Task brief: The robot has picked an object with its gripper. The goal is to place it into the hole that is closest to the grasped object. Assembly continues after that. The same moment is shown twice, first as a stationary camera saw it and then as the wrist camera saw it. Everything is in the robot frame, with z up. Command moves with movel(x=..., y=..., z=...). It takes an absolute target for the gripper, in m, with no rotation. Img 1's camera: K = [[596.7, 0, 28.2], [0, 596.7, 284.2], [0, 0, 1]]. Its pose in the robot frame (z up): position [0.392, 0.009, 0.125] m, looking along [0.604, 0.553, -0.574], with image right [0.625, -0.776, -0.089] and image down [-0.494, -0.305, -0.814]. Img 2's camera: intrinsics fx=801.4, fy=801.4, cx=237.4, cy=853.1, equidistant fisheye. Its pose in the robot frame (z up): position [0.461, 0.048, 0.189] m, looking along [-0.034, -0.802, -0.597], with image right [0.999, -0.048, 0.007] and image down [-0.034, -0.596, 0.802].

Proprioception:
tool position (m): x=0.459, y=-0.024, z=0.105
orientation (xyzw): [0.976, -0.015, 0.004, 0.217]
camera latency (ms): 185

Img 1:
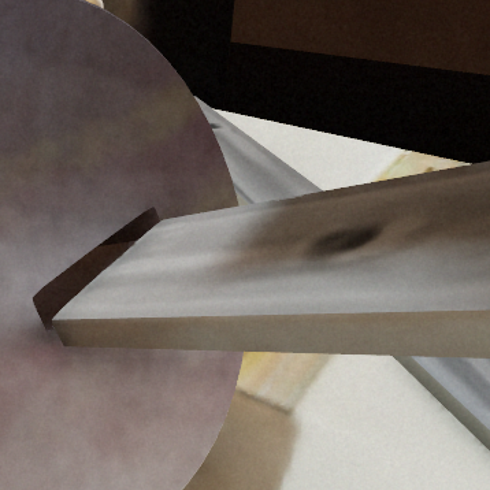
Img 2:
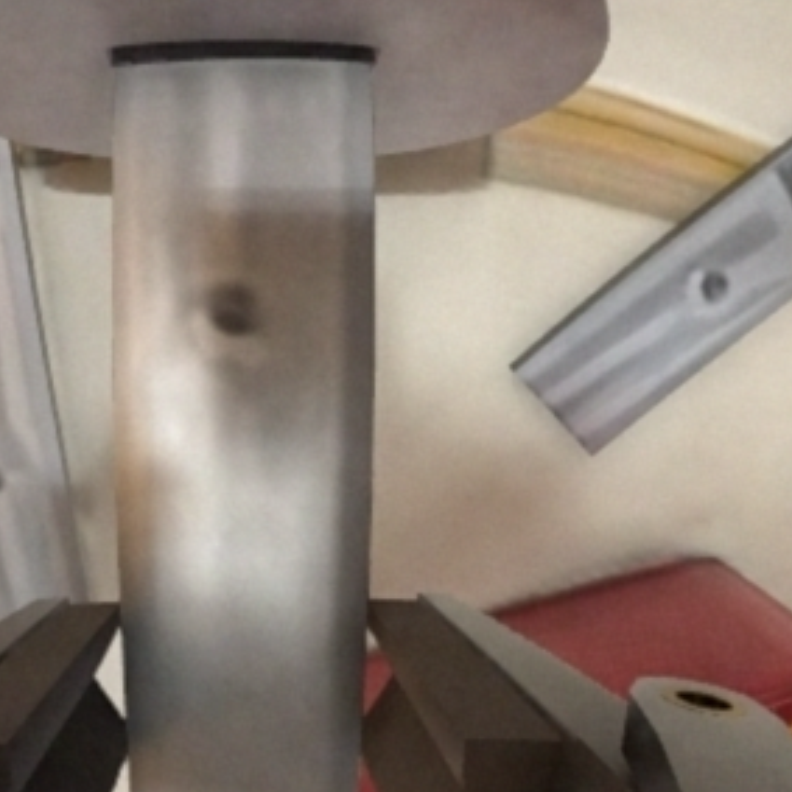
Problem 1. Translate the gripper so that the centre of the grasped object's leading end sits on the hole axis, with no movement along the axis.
movel(x=0.459, y=-0.023, z=0.107)
